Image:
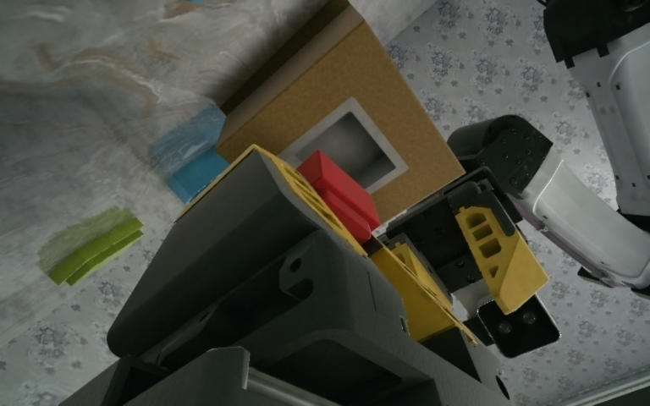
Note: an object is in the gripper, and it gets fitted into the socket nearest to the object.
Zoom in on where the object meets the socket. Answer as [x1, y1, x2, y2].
[170, 0, 480, 310]
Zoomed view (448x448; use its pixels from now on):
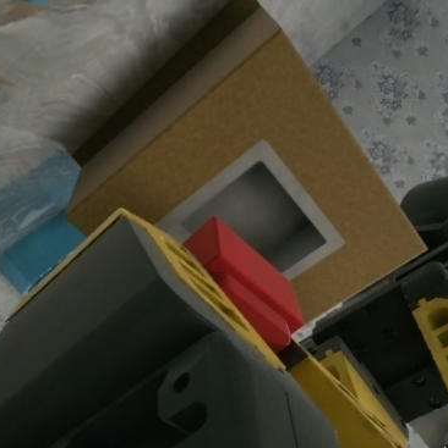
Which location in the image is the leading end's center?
(213, 285)
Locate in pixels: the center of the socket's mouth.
(248, 237)
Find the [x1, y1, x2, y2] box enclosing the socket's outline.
[165, 159, 327, 302]
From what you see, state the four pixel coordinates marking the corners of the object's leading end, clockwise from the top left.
(133, 288), (213, 214), (291, 282), (213, 344)
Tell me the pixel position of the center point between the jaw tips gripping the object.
(211, 293)
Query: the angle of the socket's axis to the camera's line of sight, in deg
31 deg
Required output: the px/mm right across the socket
3.3
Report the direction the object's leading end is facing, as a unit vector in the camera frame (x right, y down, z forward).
[-0.09, -0.59, 0.80]
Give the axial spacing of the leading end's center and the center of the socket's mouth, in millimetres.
17.2 mm
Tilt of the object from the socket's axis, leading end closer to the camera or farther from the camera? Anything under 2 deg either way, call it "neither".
neither
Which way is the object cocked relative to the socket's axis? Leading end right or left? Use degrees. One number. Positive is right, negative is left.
-1
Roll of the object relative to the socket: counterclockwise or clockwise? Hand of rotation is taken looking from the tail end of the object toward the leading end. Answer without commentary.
Counterclockwise
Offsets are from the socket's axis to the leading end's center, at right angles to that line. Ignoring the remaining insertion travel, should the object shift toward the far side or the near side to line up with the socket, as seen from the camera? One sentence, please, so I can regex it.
It should shift toward the near side.
